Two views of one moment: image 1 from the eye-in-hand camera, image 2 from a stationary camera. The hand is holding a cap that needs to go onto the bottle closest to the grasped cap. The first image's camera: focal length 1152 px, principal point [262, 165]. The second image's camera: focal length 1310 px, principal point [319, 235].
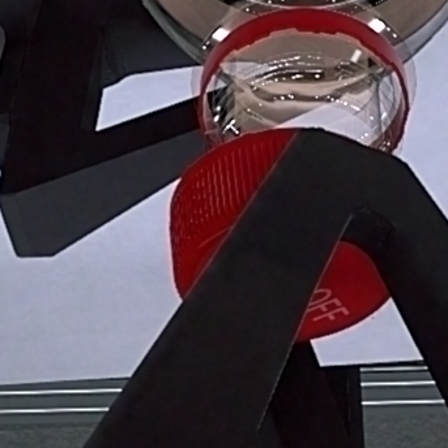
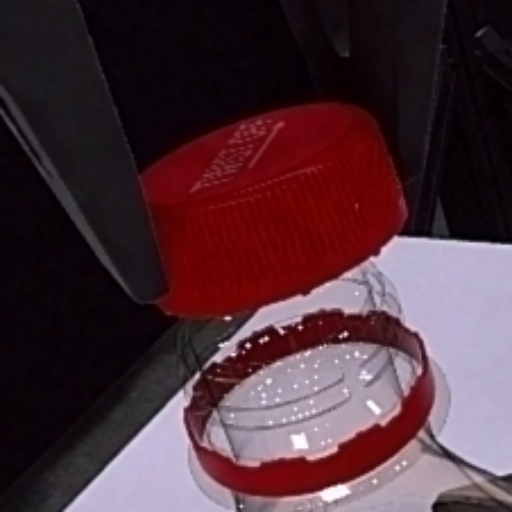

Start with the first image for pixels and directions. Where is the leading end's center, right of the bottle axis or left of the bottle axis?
Left
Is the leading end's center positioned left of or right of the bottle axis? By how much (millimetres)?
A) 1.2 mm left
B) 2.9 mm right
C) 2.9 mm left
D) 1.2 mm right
C
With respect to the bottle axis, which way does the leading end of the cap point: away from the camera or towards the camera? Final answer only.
Towards
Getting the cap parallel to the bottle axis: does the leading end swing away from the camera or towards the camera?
Away
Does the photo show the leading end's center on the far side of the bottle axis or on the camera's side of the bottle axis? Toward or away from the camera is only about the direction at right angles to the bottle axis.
Far side
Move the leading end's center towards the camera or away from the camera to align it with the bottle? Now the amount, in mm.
Towards, 0.7 mm
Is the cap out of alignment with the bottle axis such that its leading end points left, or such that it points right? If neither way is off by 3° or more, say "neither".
Left
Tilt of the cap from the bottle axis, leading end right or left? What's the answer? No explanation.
Left
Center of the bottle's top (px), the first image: [304, 166]
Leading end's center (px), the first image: [282, 205]
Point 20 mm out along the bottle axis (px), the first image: [305, 276]
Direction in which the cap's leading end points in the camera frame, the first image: [-0.09, -0.72, 0.69]
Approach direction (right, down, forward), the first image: [0.02, -0.67, 0.74]
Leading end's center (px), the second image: [280, 253]
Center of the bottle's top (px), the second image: [276, 304]
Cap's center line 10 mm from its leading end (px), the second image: [250, 172]
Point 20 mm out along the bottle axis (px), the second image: [222, 152]
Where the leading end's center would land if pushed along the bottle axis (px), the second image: [298, 304]
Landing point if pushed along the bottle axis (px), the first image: [283, 169]
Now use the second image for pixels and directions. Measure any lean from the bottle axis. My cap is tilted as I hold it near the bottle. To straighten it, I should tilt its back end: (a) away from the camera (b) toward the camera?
b
